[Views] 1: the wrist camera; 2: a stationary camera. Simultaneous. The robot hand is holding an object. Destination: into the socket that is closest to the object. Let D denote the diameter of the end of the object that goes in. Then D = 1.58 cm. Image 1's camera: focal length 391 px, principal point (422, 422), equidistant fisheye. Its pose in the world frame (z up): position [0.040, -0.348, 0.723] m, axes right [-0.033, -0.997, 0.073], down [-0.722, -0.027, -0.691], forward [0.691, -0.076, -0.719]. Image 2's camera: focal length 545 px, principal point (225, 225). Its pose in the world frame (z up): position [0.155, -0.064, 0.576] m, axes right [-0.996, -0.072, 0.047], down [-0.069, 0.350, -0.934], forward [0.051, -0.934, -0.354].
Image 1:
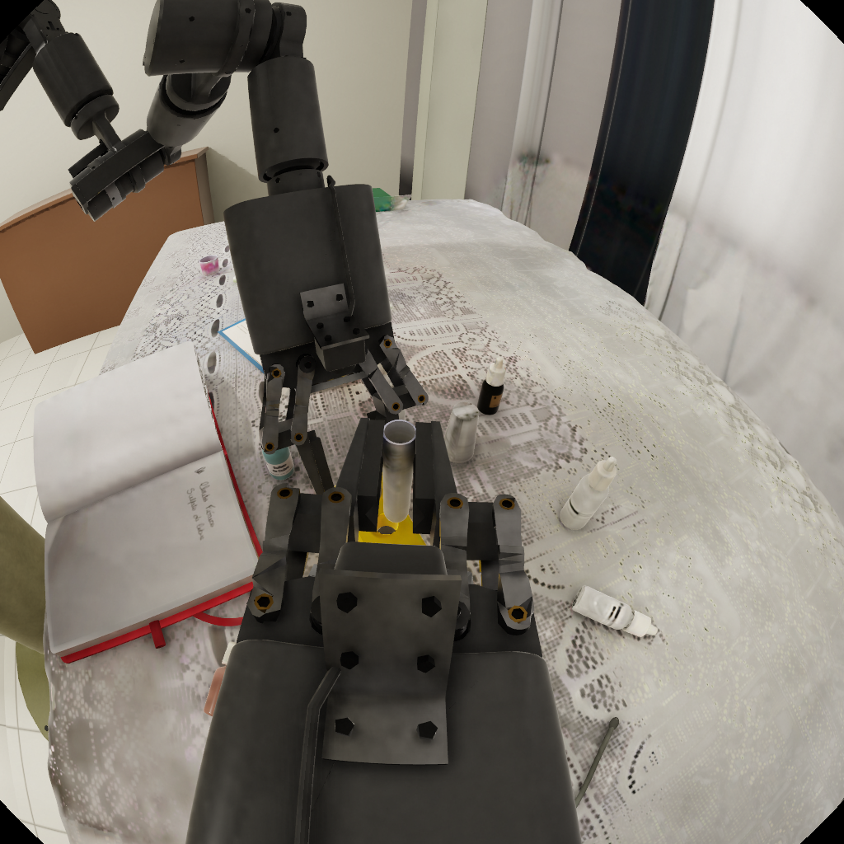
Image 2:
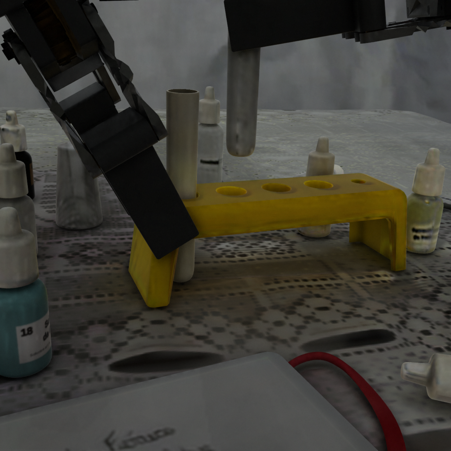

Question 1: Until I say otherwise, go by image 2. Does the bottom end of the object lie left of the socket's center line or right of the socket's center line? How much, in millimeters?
Right, 3.8 mm
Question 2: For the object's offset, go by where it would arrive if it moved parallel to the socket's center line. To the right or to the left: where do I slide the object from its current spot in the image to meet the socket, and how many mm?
To the left, 3.8 mm
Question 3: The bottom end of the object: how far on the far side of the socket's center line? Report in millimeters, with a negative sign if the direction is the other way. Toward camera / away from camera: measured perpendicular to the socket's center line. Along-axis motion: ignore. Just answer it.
6.2
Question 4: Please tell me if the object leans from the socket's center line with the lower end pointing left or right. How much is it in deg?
Right, 1°
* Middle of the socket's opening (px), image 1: (386, 523)
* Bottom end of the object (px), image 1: (395, 514)
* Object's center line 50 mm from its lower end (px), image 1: (398, 465)
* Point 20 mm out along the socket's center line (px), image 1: (385, 508)
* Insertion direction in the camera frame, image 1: [-0.07, 0.69, 0.72]
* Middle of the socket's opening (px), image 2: (231, 190)
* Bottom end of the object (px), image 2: (240, 154)
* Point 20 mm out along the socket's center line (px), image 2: (233, 154)
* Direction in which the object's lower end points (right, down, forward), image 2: [-0.02, 0.94, 0.35]
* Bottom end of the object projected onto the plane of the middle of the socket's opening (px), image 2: (238, 187)
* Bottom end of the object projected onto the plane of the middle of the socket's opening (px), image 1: (395, 528)
